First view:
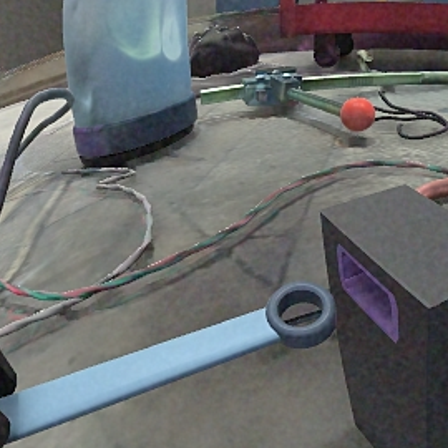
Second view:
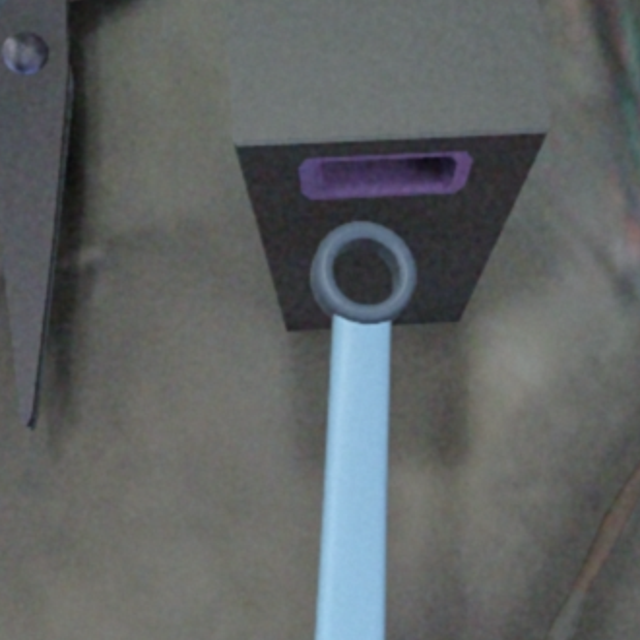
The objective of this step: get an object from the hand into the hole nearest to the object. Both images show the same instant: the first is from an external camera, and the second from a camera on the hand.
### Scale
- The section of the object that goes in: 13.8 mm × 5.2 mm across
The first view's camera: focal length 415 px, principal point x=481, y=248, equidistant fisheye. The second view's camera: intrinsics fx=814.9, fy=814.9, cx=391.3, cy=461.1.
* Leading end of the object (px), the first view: x=333, y=302
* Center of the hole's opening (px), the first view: x=365, y=291
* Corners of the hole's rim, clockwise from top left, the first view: x=340, y=249, x=390, y=297, x=392, y=336, x=344, y=287
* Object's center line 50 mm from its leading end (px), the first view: x=102, y=385
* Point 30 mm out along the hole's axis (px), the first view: x=222, y=354
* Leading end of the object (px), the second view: x=365, y=226
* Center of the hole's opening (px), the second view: x=385, y=176
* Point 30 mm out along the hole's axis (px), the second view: x=402, y=400
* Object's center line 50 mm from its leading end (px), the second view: x=350, y=606
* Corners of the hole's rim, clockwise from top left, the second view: x=313, y=162, x=459, y=155, x=449, y=190, x=316, y=196
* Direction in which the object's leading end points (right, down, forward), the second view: [0.03, -0.99, 0.10]
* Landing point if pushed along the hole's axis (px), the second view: x=362, y=184
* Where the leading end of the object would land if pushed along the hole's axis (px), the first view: x=358, y=291
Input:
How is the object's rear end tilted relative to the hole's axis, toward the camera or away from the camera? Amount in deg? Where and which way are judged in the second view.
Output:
Away, 0.3 degrees
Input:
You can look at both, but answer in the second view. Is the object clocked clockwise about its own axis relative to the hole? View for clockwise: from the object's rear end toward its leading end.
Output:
Yes
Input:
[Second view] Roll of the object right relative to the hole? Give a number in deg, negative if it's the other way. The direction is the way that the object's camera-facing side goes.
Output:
10.5
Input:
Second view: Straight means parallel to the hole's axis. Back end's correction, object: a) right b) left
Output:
a
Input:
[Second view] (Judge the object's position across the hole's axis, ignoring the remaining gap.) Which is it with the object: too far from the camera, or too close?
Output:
Too far from the camera, 1.9 mm.
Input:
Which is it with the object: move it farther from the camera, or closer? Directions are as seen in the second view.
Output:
Move it closer to the camera, 1.9 mm.
